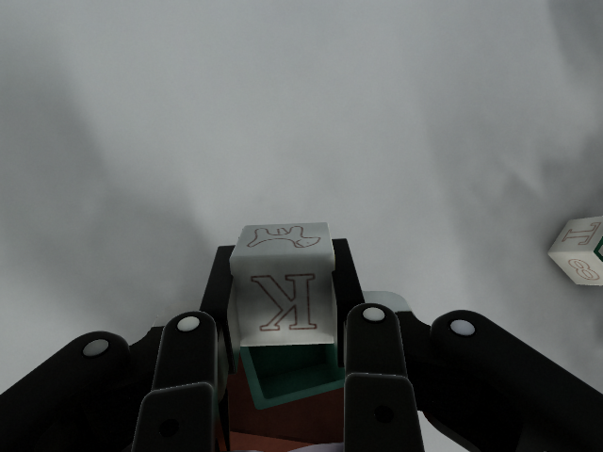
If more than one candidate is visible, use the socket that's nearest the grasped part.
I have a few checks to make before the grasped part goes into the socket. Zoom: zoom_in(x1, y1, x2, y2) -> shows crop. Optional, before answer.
zoom_in(190, 182, 460, 452)
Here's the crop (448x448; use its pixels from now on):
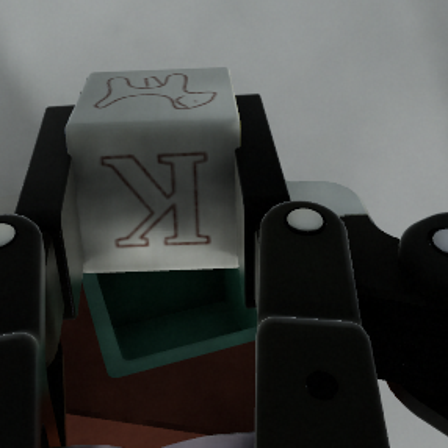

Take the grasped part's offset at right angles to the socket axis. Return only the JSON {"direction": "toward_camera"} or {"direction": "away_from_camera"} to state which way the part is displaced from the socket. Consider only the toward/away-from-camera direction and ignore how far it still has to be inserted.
{"direction": "away_from_camera"}

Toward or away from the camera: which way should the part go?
Toward the camera

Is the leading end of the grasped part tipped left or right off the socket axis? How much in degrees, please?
0°

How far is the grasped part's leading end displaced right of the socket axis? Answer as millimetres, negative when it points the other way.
-2.5

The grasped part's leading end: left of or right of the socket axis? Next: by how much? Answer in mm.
Left, 2.5 mm

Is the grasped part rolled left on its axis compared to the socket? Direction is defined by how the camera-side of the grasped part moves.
Yes
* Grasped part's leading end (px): (164, 229)
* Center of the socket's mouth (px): (179, 291)
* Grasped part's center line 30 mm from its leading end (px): (155, 93)
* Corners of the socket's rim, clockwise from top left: (93, 266), (222, 237), (279, 320), (123, 362)
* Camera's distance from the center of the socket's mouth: 14.4 cm
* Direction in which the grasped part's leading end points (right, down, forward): [0.04, 0.95, 0.32]
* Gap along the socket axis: 13.7 mm
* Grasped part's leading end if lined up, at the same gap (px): (176, 235)
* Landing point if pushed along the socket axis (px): (167, 284)
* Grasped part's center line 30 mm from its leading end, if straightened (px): (155, 93)
